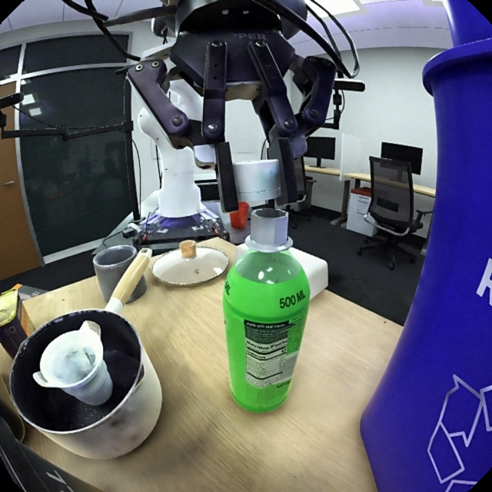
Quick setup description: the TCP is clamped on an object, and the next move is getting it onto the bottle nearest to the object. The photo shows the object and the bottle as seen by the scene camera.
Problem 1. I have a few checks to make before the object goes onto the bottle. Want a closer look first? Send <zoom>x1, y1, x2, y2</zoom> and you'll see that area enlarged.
<zoom>170, 130, 300, 260</zoom>
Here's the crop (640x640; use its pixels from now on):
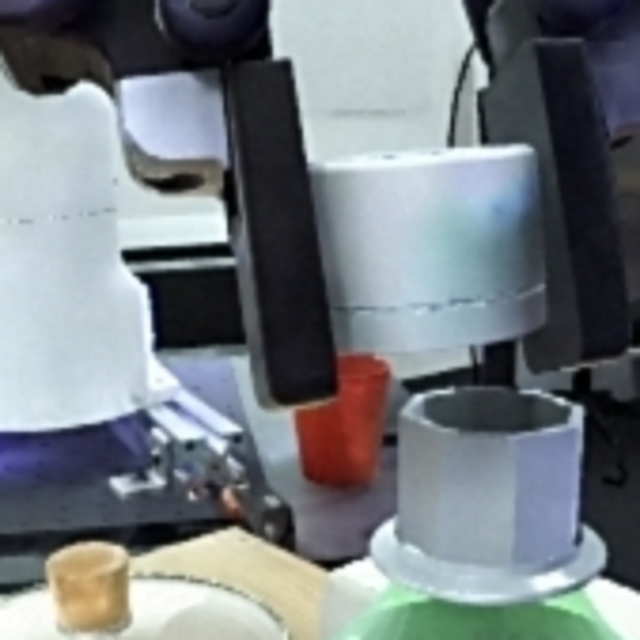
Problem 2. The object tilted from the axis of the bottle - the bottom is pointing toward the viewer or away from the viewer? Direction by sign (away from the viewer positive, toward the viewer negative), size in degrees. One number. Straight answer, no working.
-1.2
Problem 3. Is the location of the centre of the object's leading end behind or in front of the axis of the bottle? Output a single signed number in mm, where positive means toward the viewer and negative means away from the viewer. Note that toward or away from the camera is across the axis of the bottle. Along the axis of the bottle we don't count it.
8
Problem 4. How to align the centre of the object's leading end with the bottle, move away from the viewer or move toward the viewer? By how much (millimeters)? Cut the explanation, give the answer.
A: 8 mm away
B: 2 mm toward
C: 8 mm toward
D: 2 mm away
A
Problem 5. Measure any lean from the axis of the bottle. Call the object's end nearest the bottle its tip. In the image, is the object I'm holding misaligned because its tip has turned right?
Yes
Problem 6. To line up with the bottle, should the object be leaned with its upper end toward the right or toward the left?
Its upper end should be leaned toward the right.
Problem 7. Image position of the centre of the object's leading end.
(422, 328)
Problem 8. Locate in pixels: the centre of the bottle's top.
(493, 409)
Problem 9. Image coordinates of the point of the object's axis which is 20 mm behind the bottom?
(408, 160)
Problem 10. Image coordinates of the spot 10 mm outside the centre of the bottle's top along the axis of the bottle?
(495, 334)
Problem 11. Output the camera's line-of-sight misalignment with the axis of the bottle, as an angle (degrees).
74.2°
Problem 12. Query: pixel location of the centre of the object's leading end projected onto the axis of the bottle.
(496, 316)
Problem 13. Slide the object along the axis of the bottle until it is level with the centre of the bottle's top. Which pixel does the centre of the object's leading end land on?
(421, 426)
